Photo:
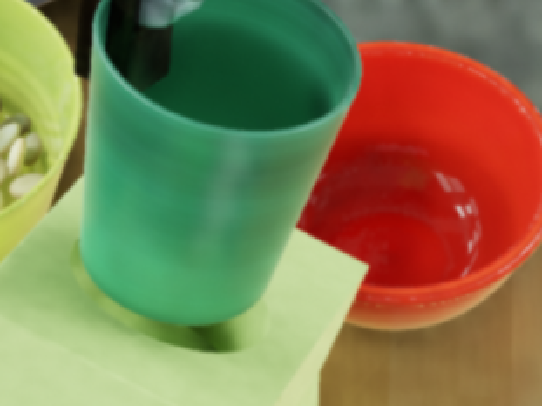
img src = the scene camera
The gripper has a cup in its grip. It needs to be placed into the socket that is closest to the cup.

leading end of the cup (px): (174, 262)
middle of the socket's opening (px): (170, 288)
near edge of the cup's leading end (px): (150, 322)
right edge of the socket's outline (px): (268, 330)
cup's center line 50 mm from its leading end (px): (206, 133)
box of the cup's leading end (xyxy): [79, 198, 268, 328]
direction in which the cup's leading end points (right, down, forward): [-0.26, 0.75, 0.62]
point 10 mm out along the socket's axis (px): (182, 261)
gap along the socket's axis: 13 mm
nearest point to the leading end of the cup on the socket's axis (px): (186, 253)
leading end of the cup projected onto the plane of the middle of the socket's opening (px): (158, 297)
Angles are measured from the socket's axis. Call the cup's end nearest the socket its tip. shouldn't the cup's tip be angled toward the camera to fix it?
yes
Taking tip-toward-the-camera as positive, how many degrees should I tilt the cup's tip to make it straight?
14 degrees
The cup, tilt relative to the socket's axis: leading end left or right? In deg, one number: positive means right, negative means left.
7
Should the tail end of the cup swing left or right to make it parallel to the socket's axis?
right
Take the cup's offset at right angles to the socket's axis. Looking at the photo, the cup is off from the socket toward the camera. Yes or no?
Yes
